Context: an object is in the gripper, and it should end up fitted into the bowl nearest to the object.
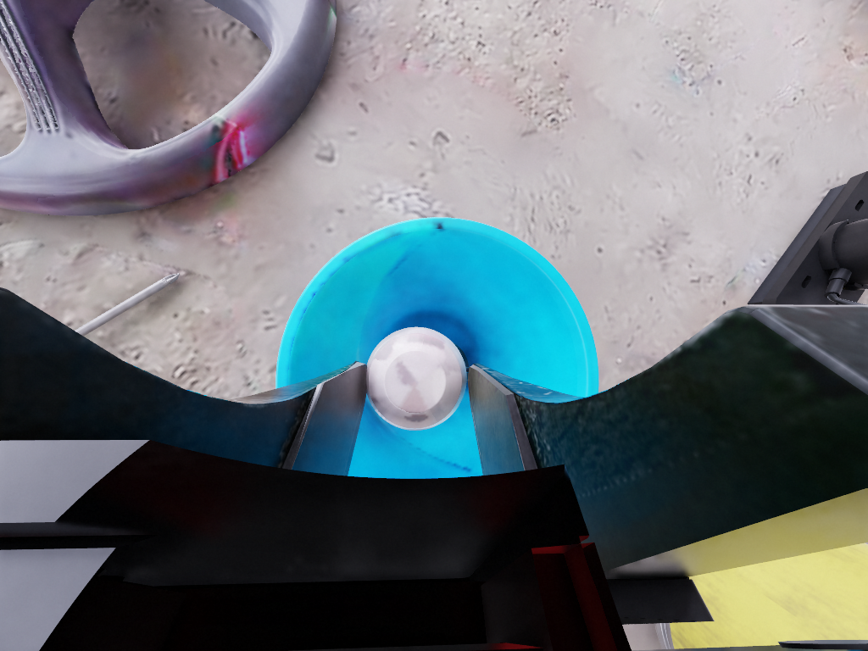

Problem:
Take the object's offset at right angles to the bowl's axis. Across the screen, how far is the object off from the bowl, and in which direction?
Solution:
15.9 mm to the left

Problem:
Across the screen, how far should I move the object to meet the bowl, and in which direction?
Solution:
15.9 mm to the right

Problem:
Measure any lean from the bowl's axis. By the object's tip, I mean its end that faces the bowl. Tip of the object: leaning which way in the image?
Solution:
Right

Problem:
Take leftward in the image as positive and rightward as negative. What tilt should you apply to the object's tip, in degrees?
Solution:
4°

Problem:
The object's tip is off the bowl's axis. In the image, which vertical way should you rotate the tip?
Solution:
Up

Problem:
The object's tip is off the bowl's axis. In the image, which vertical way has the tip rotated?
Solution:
Down

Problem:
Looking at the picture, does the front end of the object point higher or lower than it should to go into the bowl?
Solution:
lower

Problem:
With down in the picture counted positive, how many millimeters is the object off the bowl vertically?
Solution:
1.2 mm

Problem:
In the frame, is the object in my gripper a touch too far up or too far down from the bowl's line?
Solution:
down
